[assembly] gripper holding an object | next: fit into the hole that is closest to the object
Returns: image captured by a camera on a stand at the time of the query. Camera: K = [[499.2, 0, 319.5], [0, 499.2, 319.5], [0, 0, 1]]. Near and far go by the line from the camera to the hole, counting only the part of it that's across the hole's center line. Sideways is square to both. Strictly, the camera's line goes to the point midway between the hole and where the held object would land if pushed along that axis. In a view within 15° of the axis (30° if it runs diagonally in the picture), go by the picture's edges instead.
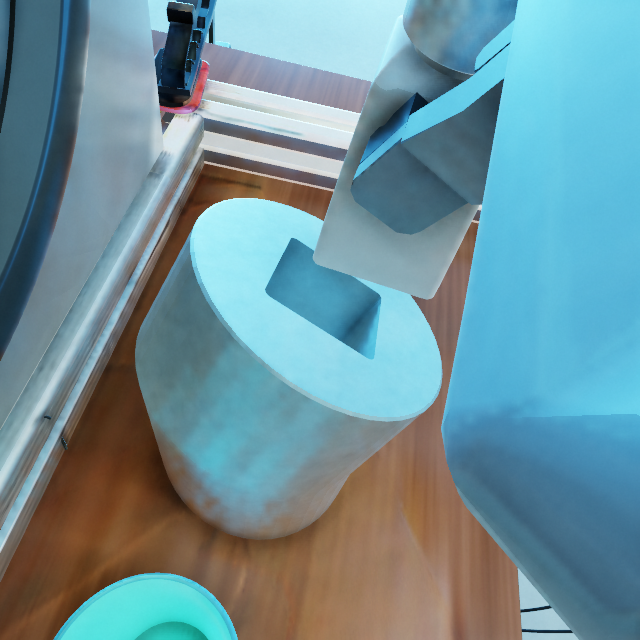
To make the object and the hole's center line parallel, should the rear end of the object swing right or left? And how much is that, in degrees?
Right, 12°
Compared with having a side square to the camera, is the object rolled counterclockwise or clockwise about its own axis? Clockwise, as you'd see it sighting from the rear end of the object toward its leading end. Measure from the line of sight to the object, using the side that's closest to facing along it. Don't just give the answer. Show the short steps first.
Across its leading end, its midline runs from (327, 218) to (441, 255)
Square to the camera, that would run from (328, 214) to (440, 258)
So it's rolled about 5° counterclockwise
Final answer: Counterclockwise
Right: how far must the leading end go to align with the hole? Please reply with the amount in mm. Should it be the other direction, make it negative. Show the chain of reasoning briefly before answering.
Leading end at (384, 236), hole at (329, 294)
Gap along the axis ≈ 27.3 mm
Pushed straight in, it lands at (334, 297)
Its miss has a component of 5.6 px right
Scale that way ≈ 3.03 px/mm
Offset = 5.6 / 3.03 = 1.8 mm
Final answer: -1.8
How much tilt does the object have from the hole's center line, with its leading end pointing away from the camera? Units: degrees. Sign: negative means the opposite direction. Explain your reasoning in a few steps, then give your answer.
If it were straight, the object would be seen about 69° from end-on
It's seen about 42° from end-on
Its rear end leans 69 - 42 = 27° towards the camera, so its leading end points away from the camera
Final answer: 27
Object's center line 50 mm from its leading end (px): (444, 88)
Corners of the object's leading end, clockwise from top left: (341, 178), (449, 212), (431, 302), (310, 263)
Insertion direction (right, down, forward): [-0.53, 0.65, 0.54]
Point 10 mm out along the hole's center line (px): (346, 273)
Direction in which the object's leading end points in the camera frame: [-0.15, 0.49, 0.86]
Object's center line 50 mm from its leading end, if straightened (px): (507, 86)
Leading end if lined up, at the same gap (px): (379, 232)
